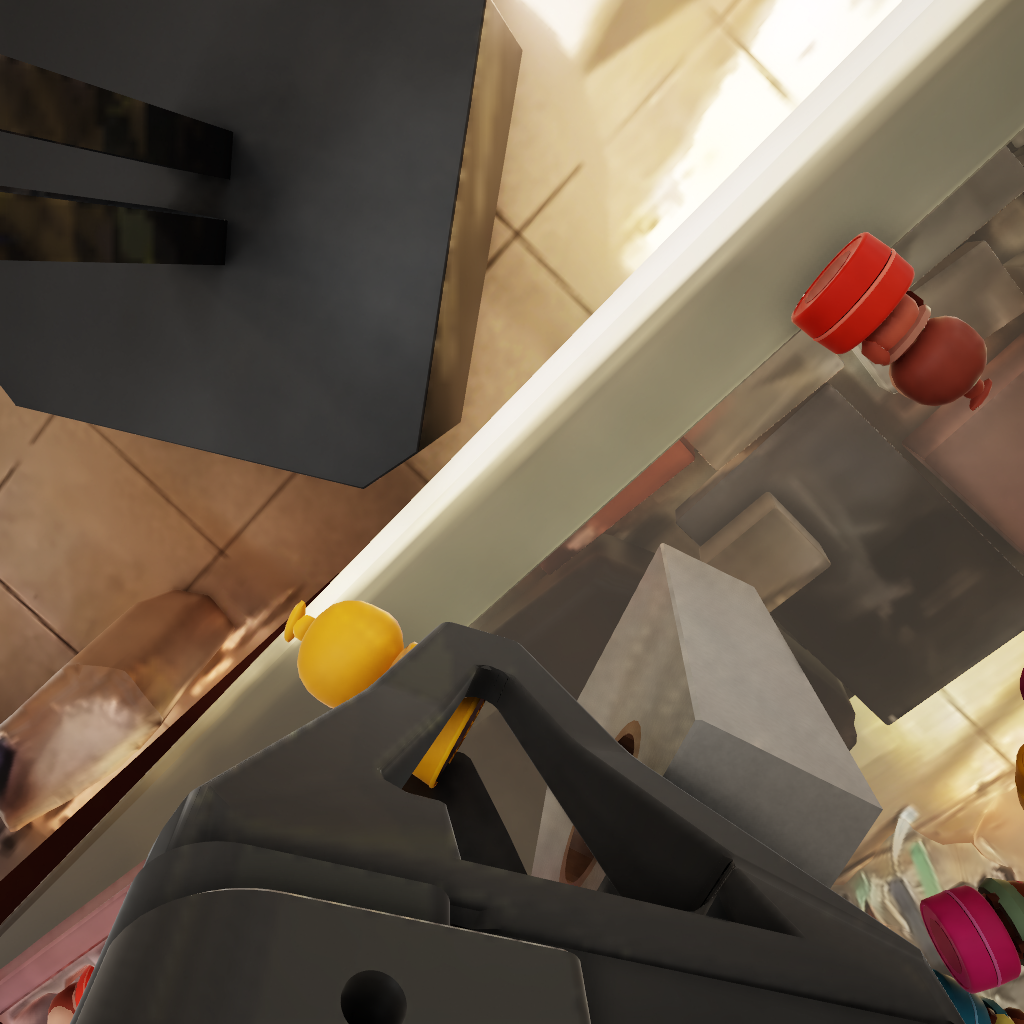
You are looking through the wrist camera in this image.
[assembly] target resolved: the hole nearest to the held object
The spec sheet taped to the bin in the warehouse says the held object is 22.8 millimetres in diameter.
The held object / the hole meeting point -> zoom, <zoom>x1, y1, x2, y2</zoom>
<zoom>280, 380, 800, 900</zoom>
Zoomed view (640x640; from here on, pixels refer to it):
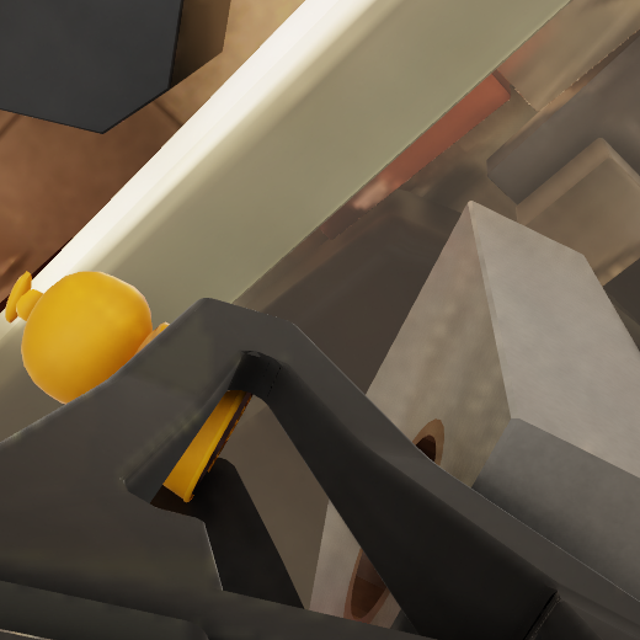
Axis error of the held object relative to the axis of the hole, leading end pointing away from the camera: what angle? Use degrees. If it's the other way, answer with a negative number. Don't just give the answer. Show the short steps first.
Leading end at (232, 425)
30 mm back along its center line: (46, 314)
If it were straight, that would be at (35, 326)
The difference has a component of 2.9 px farther from the camera
At about 1.4 px/mm, that's 2.9 / 1.4 = 2.1 mm
Its back end leans asin(2.1 / 30) = 4° that way, so its leading end points closer to the camera
=> -4
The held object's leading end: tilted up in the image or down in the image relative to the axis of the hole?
Down
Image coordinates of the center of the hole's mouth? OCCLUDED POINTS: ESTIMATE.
(392, 523)
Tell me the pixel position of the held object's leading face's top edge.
(274, 350)
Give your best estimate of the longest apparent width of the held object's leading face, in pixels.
175 px
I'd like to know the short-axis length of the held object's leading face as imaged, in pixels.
8 px
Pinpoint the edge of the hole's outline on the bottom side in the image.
(353, 618)
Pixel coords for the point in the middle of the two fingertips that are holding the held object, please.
(213, 389)
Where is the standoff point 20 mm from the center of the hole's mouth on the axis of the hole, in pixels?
(260, 457)
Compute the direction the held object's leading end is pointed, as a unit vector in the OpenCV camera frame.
[0.87, 0.48, -0.13]
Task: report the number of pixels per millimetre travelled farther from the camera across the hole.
1.6
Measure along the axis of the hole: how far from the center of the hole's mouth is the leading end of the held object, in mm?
25.3 mm
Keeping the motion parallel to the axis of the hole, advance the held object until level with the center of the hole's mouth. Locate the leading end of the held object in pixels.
(401, 510)
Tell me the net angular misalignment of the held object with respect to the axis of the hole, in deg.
6°
